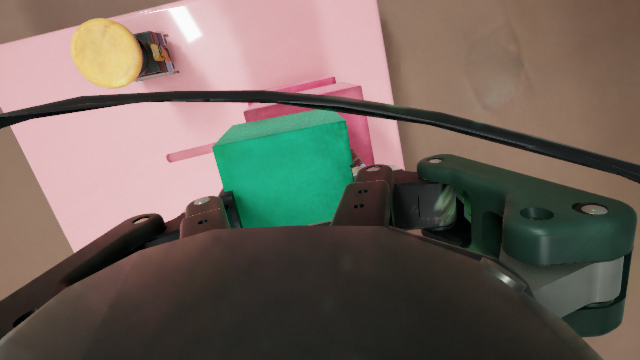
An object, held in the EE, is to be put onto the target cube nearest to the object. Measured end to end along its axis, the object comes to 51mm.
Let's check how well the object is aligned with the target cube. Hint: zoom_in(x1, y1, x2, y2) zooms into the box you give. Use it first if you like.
zoom_in(150, 30, 450, 330)
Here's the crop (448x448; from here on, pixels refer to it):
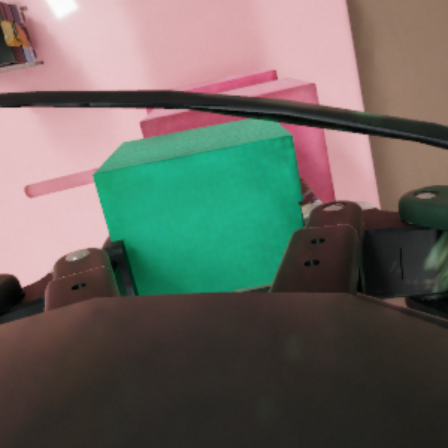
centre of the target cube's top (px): x=246, y=189
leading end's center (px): x=211, y=198
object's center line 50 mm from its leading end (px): x=214, y=248
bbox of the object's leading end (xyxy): [121, 113, 292, 277]
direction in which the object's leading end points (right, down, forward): [-0.09, -0.29, 0.95]
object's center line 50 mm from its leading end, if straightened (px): x=211, y=247
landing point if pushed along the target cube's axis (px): x=211, y=196
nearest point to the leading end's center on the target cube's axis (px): x=247, y=191
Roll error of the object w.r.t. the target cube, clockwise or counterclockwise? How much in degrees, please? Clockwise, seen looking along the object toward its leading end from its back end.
clockwise, 1.8°
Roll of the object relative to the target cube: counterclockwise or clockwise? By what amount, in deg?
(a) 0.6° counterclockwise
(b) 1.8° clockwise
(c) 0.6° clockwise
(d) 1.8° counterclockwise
b
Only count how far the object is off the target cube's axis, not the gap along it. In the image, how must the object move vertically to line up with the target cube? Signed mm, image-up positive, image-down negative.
+2 mm
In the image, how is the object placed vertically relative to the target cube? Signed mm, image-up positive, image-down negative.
-2 mm
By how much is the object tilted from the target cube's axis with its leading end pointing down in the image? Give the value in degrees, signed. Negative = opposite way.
-0.1
